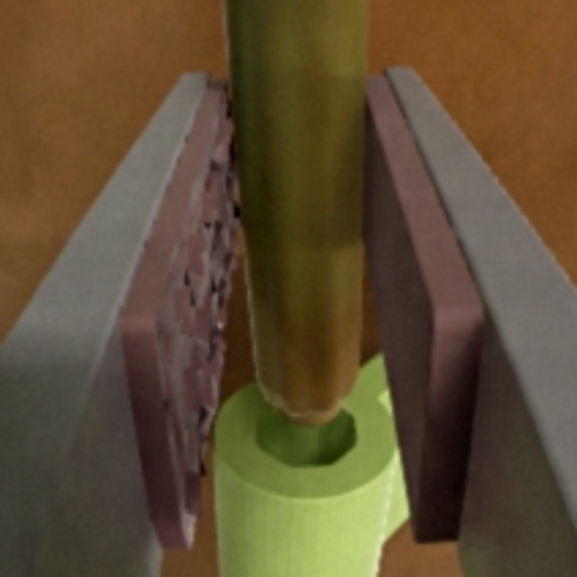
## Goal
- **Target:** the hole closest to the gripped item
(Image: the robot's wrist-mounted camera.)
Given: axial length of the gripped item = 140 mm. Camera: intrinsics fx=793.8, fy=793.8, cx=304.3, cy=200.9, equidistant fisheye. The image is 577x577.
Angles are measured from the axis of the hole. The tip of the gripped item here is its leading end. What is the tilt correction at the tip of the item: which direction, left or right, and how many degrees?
Left, 4°
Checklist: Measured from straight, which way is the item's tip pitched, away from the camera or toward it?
The tip is pitched 5° away from the camera.
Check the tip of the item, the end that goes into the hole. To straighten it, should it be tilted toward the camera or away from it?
Toward the camera
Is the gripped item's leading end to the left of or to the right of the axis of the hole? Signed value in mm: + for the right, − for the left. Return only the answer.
0.2
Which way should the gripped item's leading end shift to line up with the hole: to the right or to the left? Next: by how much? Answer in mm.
0.2 mm left
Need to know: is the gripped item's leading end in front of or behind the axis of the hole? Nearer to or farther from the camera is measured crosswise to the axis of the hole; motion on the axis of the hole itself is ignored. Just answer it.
in front
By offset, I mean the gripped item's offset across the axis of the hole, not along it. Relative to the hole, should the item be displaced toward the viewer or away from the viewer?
Away from the viewer
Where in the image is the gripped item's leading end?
x=308, y=408
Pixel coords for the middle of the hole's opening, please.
x=305, y=430
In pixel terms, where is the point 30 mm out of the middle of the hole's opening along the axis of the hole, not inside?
x=314, y=272
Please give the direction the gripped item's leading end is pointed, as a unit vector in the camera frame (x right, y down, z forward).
[0.03, 0.84, 0.54]
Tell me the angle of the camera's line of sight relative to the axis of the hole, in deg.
46
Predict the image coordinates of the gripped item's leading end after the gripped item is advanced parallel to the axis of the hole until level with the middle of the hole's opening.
x=306, y=446
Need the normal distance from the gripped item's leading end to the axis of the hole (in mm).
3.7
